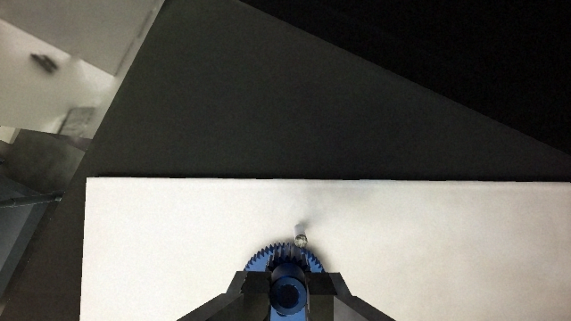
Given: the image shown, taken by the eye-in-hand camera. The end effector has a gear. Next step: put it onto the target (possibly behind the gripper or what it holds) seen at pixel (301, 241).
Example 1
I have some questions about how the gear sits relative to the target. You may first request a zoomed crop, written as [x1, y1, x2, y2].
[230, 200, 340, 310]
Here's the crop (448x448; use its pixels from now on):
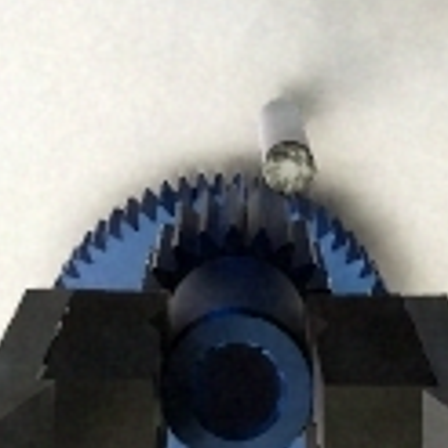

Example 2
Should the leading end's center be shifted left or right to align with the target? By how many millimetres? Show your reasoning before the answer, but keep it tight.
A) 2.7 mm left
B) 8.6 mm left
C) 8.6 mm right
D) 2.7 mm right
Leading end at (236, 275), target at (289, 168)
Gap along the axis ≈ 19.8 mm
Pushed straight on, it lands at (234, 205)
Its miss has a component of 58.9 px left
Scale that way ≈ 6.82 px/mm
Offset = 58.9 / 6.82 = 8.6 mm
Final answer: C

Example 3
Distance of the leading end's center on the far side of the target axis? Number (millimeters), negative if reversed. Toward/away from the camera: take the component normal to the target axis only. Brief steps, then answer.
Leading end at (236, 275), target at (289, 168)
Gap along the axis ≈ 19.8 mm
Pushed straight on, it lands at (234, 205)
Its miss has a component of 30.7 px away from the camera
Scale that way ≈ 6.88 px/mm
Offset = 30.7 / 6.88 = 4.5 mm
Final answer: +4.5
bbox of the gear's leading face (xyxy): [146, 185, 325, 366]
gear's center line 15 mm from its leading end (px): (236, 352)
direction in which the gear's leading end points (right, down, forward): [0.01, 0.03, 1.00]
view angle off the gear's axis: 27 degrees
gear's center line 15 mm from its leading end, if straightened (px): (237, 352)
